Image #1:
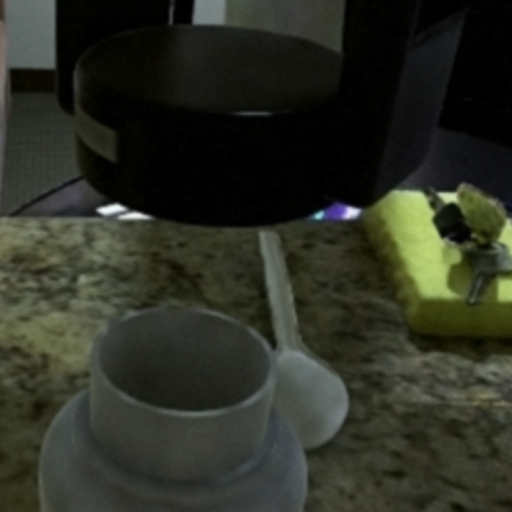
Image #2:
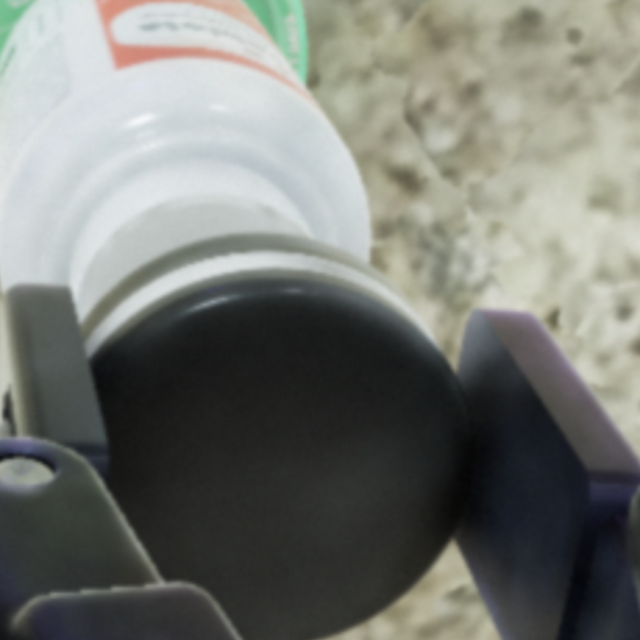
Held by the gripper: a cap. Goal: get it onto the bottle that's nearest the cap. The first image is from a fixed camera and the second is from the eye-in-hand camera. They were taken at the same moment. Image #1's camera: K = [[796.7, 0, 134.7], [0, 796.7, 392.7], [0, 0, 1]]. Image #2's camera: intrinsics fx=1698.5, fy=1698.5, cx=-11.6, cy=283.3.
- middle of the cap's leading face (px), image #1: (212, 164)
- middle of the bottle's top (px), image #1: (184, 356)
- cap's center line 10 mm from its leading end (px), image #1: (219, 95)
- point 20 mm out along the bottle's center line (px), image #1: (195, 251)
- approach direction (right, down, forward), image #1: [-0.05, 0.78, 0.63]
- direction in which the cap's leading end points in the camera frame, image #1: [-0.03, 0.77, 0.64]
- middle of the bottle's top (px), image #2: (205, 318)
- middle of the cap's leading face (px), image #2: (245, 412)
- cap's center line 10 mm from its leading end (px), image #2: (260, 458)
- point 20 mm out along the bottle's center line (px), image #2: (228, 387)
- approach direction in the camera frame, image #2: [-0.01, -0.36, 0.93]
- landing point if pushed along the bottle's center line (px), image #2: (204, 293)
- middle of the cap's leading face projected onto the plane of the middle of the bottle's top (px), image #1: (192, 347)
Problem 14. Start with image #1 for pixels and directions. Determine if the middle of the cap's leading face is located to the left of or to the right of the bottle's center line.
right
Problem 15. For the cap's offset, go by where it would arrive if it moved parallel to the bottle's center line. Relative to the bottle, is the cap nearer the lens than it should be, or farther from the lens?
Farther
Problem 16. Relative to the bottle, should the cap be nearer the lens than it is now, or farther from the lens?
Nearer
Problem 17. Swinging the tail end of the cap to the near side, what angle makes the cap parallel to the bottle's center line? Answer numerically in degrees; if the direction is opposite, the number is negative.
-1
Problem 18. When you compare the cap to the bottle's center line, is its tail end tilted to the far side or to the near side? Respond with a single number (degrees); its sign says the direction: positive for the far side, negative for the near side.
-1
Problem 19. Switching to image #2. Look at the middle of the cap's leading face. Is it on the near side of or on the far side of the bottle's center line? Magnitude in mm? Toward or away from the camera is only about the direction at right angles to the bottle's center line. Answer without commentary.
near side, 3.0 mm
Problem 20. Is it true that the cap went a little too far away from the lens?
No
